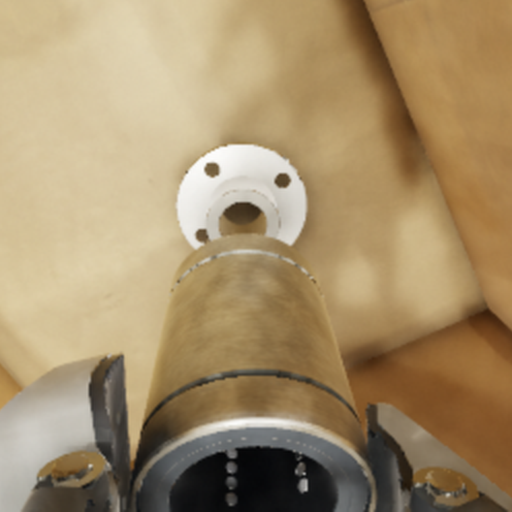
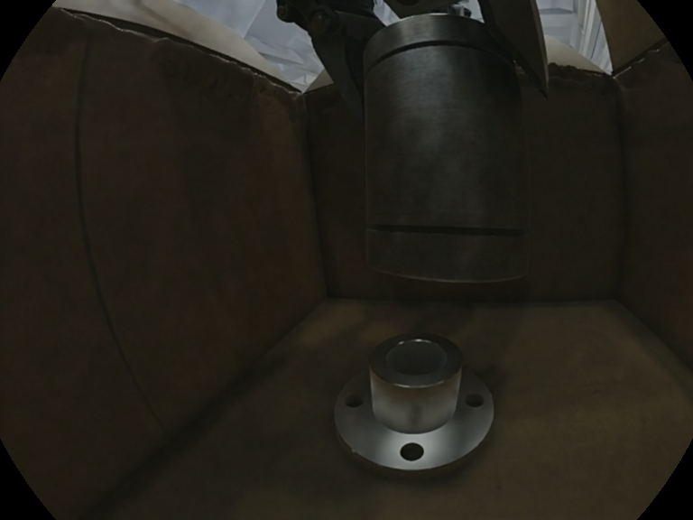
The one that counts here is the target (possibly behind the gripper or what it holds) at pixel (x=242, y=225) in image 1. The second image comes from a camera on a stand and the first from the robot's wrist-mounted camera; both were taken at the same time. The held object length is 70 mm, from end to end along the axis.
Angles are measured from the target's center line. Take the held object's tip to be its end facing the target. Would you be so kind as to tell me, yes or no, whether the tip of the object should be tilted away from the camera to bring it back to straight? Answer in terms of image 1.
Yes
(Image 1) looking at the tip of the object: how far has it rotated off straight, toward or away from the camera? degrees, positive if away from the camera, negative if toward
-8°
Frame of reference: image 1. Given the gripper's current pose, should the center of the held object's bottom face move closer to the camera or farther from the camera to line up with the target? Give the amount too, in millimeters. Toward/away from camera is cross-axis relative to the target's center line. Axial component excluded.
Closer, 18 mm
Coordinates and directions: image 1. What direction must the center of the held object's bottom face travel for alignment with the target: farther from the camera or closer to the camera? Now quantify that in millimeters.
Closer, 18 mm
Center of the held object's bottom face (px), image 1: (244, 298)
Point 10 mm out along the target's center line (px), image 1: (243, 234)
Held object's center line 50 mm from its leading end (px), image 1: (250, 423)
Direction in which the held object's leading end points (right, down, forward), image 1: [-0.03, -0.45, 0.89]
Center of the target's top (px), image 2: (416, 355)
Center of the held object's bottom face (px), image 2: (446, 264)
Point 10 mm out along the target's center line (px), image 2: (416, 327)
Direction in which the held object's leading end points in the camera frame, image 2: [0.01, 0.99, 0.15]
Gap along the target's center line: 24 mm
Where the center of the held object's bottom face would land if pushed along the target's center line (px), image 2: (445, 330)
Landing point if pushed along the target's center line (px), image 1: (243, 268)
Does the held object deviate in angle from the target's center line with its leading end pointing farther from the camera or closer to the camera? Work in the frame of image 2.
Closer
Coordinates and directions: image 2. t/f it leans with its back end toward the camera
false
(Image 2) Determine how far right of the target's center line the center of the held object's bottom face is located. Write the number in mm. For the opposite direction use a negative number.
9
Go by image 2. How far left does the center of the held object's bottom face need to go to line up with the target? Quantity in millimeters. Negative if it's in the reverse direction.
9
